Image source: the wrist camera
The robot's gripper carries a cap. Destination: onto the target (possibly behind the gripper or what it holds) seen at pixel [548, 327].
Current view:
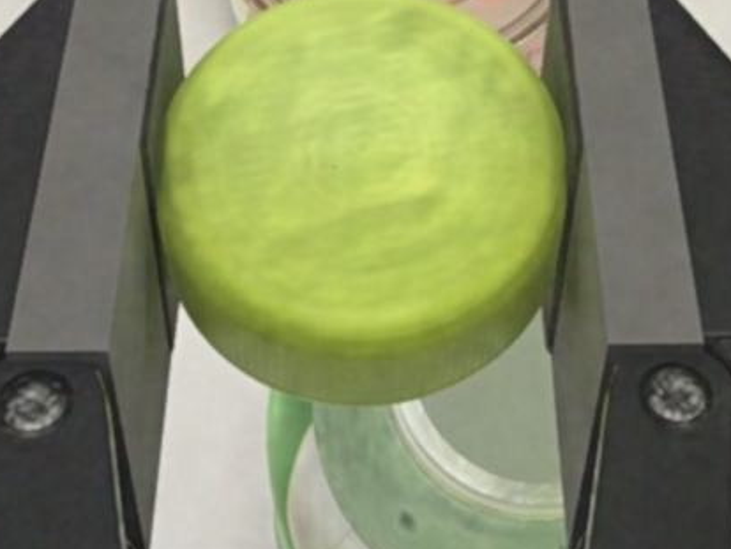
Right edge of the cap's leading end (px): (562, 222)
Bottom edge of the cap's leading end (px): (356, 410)
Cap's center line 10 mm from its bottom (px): (363, 158)
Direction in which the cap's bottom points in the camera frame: [-0.06, 0.52, 0.85]

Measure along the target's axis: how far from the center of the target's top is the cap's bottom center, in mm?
Can't tell exactly when looking along the axis: about 22 to 39 mm. A look from the side would settle it.
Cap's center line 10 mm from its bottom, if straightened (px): (362, 176)
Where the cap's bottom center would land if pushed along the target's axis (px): (371, 313)

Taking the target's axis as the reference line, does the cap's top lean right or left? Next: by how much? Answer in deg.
0.2° left

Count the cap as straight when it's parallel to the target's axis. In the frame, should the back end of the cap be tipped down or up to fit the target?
down

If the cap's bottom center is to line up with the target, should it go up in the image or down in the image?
Down

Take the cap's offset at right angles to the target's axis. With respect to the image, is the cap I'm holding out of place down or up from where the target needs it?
up
